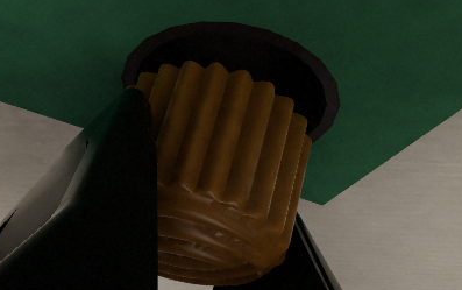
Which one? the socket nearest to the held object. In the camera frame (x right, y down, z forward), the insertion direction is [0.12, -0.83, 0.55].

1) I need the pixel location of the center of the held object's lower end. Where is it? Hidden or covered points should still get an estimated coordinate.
(214, 131)

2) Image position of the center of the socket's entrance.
(229, 102)

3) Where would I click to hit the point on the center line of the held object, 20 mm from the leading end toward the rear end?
(181, 243)

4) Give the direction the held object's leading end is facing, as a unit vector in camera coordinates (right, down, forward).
[0.19, -0.75, 0.64]

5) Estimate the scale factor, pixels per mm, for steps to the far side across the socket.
3.9

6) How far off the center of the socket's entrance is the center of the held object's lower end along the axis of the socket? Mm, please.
5.9 mm

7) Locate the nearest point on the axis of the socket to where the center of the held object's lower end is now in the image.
(224, 131)

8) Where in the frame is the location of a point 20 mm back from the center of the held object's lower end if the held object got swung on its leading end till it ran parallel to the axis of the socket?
(193, 252)

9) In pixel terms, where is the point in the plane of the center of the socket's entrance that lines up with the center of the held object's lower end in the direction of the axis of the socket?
(219, 102)

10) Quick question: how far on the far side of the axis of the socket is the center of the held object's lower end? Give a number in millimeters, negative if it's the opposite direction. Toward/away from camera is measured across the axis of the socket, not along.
0.5

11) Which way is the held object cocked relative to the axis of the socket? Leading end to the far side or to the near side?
far side

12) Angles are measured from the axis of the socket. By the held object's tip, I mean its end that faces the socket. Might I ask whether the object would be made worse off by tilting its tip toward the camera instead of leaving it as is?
No

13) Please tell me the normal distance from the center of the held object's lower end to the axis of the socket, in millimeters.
1.6 mm
